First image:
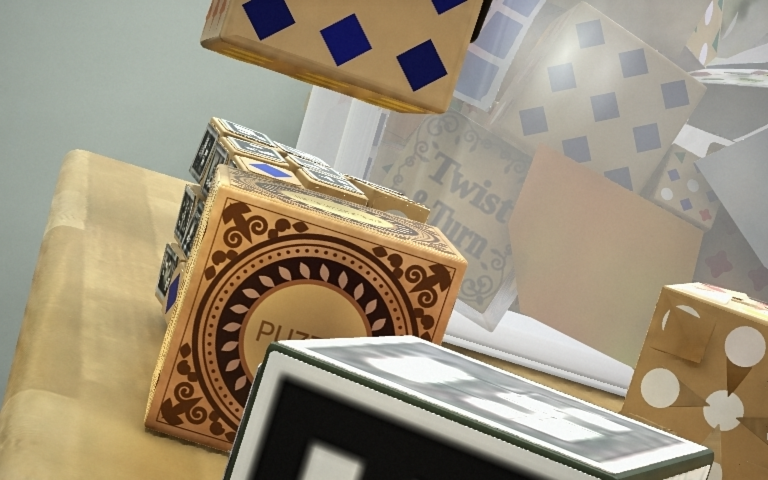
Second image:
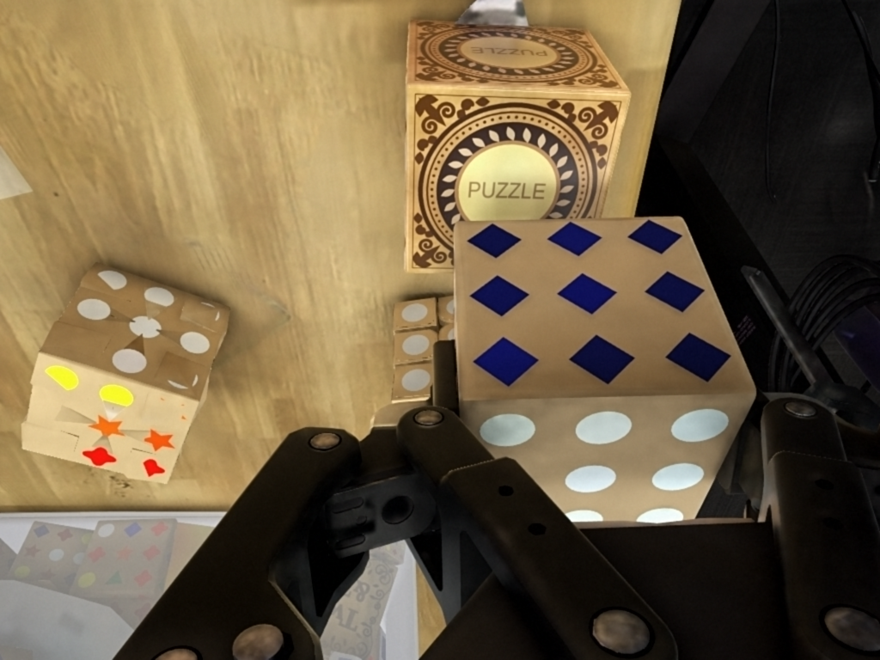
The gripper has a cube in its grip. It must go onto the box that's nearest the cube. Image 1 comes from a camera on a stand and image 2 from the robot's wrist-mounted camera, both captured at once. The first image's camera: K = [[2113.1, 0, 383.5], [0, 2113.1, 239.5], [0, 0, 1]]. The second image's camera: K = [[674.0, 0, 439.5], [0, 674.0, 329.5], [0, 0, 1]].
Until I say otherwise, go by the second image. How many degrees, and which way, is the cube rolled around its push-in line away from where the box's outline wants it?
4° counterclockwise.

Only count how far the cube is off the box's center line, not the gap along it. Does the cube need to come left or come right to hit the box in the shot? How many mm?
Left, 6.4 mm

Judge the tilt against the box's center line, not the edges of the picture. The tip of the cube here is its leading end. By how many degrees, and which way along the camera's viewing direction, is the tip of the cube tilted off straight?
5° toward the camera

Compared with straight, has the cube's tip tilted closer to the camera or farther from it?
Closer to the camera.

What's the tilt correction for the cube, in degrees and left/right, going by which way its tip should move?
2° left

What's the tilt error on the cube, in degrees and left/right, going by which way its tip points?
2° right

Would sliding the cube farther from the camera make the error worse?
Yes

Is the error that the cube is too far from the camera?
Yes
